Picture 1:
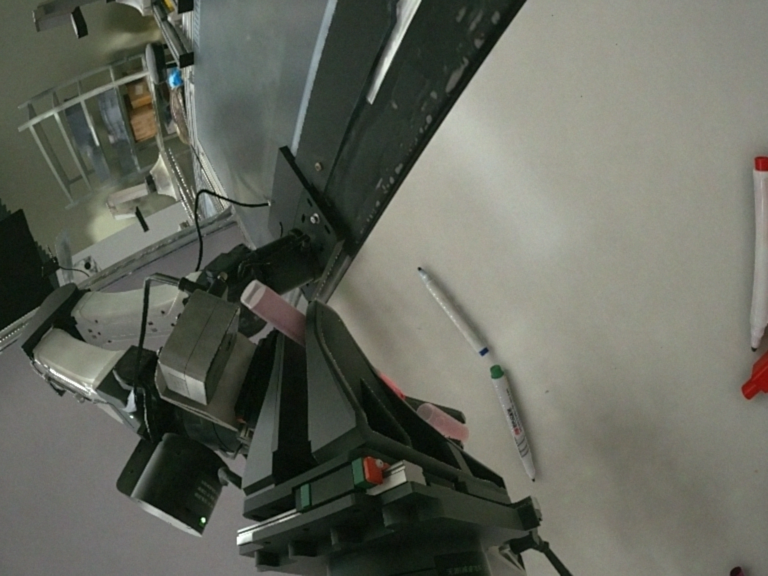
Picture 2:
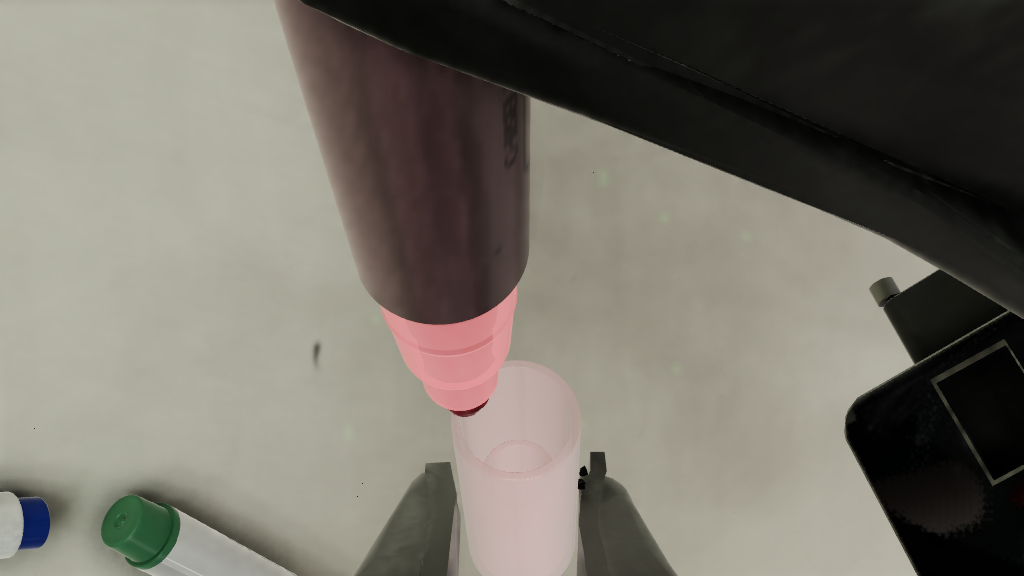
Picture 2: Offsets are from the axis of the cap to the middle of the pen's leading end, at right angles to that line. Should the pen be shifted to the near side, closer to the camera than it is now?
No

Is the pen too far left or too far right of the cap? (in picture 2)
left

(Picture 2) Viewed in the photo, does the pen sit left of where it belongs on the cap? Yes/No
Yes

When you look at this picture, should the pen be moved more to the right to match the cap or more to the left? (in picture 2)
right
